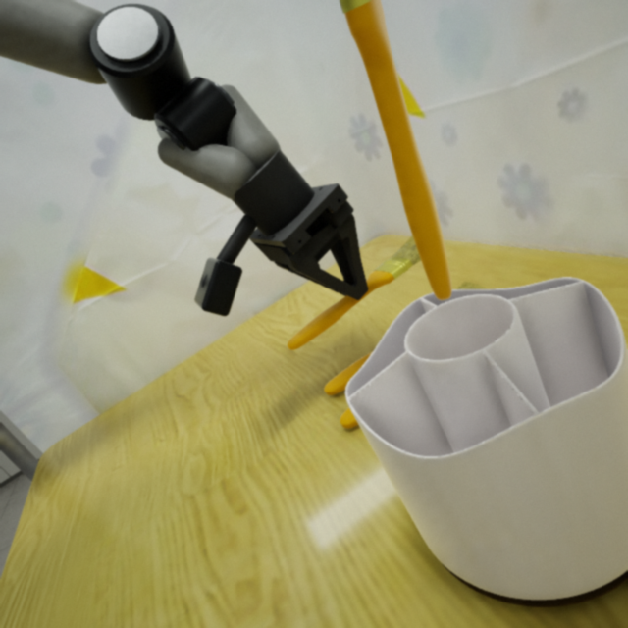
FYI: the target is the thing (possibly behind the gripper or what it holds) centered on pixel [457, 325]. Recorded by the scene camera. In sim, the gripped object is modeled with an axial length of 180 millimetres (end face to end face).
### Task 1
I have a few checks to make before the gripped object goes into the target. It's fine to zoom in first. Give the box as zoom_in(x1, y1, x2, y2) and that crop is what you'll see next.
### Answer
zoom_in(350, 190, 620, 460)
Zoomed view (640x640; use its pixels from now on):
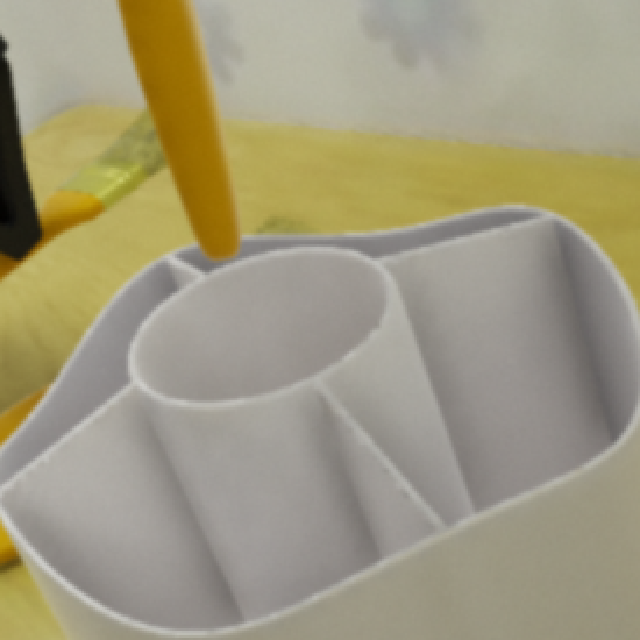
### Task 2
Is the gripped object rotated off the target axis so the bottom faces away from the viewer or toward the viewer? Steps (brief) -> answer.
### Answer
Bottom at [225, 250]
30 mm back along its center line: [186, 111]
If it were straight, that would be at [168, 110]
The difference has a component of 6.6 px toward the viewer
At about 1.9 px/mm, that's 6.6 / 1.9 = 3.5 mm
Its upper end leans asin(3.5 / 30) = 7° that way, so its bottom points away from the viewer
So: away
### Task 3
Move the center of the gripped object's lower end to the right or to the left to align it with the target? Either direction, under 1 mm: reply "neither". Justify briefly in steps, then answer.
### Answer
Bottom at [225, 250], target at [254, 320]
Gap along the axis ≈ 16.4 mm
Pushed straight in, it lands at [254, 320]
Its miss has a component of 0.3 px to the right
Scale that way ≈ 5.38 px/mm
Offset = 0.3 / 5.38 = 0.1 mm
So: neither
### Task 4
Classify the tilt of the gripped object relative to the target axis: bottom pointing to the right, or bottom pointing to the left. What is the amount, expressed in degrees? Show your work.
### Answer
Bottom at [225, 250]
30 mm back along its center line: [186, 111]
If it were straight, that would be at [168, 110]
The difference has a component of 15.9 px to the right
At about 5.92 px/mm, that's 15.9 / 5.92 = 2.7 mm
Its upper end leans asin(2.7 / 30) = 5° that way, so its bottom points to the left
So: left, 5 degrees
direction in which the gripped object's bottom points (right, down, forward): [0.37, 0.78, 0.50]
